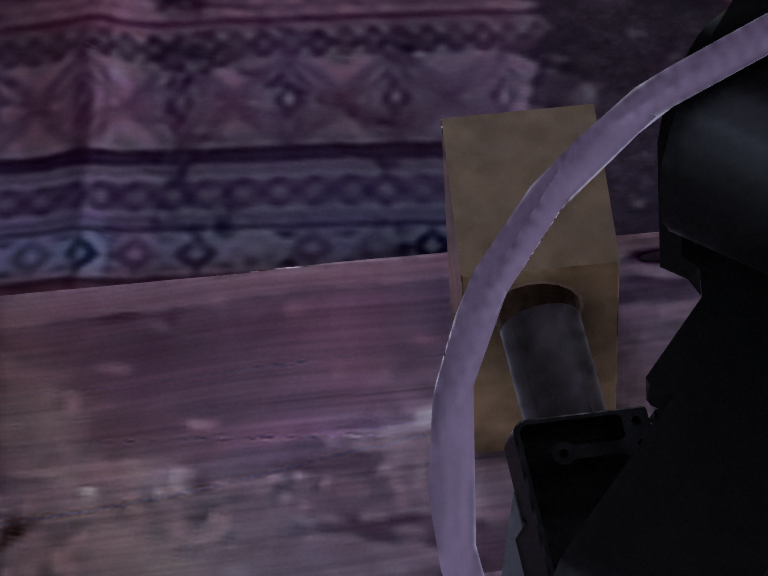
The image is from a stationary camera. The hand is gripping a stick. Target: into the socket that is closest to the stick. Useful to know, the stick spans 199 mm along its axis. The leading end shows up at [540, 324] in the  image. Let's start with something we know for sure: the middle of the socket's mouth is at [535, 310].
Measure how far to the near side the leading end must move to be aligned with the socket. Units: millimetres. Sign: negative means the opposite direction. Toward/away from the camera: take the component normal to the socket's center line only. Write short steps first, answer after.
Leading end at [540, 324], socket at [535, 310]
Gap along the axis ≈ 6.2 mm
Pushed straight in, it lands at [537, 306]
Its miss has a component of 3.2 px to the near side
Scale that way ≈ 2.09 px/mm
Offset = 3.2 / 2.09 = 1.5 mm
So: -1.5
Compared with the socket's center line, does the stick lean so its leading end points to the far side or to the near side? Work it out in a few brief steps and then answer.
If it were straight, the stick would be seen about 54° from end-on
It's seen about 63° from end-on
Its tail end leans 63 - 54 = 9° to the far side, so its leading end points to the near side
So: Near side
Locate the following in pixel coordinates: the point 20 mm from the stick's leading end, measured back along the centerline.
[557, 386]
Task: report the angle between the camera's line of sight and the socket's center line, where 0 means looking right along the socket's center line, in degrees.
54 degrees
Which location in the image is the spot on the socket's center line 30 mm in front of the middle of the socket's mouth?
[548, 397]
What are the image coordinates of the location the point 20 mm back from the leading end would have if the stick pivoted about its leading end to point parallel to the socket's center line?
[548, 382]
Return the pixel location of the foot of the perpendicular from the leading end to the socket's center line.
[538, 327]
